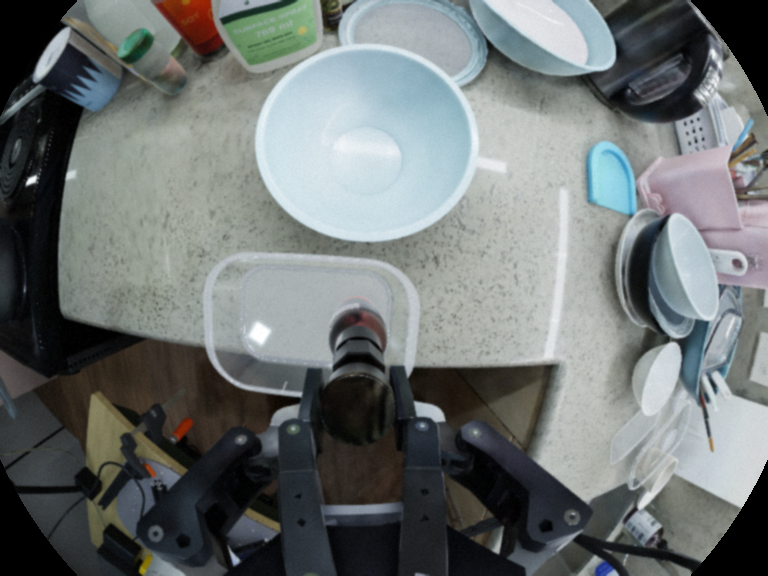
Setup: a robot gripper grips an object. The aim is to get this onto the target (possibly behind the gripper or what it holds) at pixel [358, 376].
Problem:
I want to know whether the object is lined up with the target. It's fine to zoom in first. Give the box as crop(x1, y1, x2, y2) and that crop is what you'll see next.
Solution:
crop(270, 330, 410, 470)
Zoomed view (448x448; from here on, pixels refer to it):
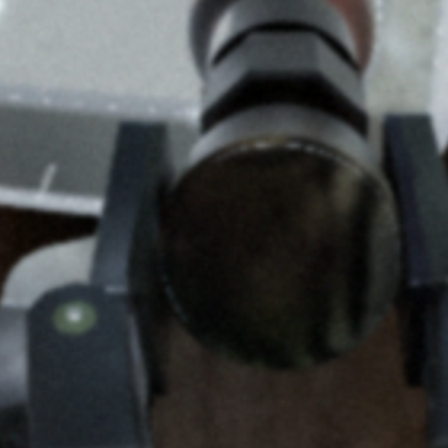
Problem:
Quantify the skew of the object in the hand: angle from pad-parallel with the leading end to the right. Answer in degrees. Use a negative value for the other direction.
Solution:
+1
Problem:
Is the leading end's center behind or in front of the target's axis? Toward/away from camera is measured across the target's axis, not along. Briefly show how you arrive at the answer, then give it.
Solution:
Leading end at [282, 209], target at [284, 149]
Gap along the axis ≈ 6.8 mm
Pushed straight on, it lands at [282, 190]
Its miss has a component of 41.5 px away from the viewer
Scale that way ≈ 5.49 px/mm
Offset = 41.5 / 5.49 = 7.6 mm
So: behind
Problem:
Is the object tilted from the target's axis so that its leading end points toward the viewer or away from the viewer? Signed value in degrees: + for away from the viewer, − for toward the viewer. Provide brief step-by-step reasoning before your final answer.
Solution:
Leading end at [282, 209]
20 mm back along its center line: [280, 248]
If it were straight, that would be at [283, 274]
The difference has a component of 24.1 px toward the viewer
At about 6.13 px/mm, that's 24.1 / 6.13 = 3.9 mm
Its tail end leans asin(3.9 / 20) = 11° that way, so its leading end points away from the viewer
So: +11
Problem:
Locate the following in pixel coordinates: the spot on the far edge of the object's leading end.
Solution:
[284, 308]
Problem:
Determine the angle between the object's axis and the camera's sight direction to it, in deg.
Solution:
16°
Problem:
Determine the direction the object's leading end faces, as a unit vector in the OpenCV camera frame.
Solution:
[-0.07, 0.09, 0.99]
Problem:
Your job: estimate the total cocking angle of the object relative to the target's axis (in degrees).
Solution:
11°
